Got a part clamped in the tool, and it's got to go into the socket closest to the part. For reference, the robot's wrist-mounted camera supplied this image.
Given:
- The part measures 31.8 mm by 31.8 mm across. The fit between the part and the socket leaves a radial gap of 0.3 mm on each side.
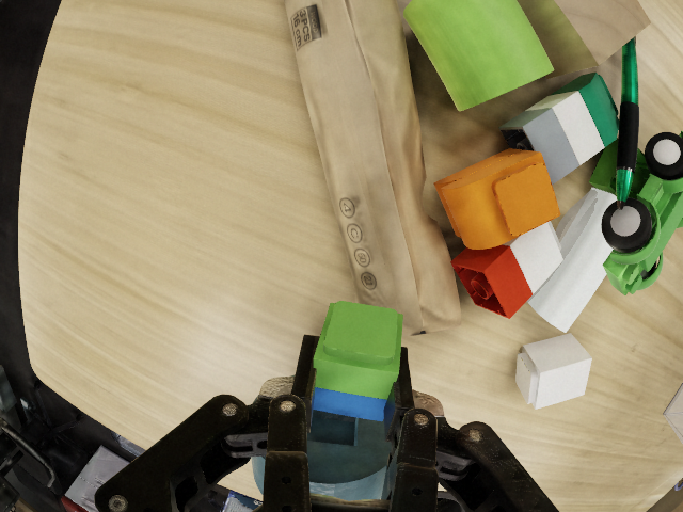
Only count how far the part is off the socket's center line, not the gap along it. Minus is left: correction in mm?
-11.2 mm
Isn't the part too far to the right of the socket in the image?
Yes
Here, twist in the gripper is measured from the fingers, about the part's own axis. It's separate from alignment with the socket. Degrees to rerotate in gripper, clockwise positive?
-5°
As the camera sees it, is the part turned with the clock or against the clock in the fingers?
with
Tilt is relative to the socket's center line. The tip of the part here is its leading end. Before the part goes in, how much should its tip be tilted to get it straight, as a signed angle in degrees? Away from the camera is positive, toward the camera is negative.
-16°
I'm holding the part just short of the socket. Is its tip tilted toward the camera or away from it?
Away from the camera.
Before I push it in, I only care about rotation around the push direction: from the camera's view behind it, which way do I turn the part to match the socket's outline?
Counterclockwise
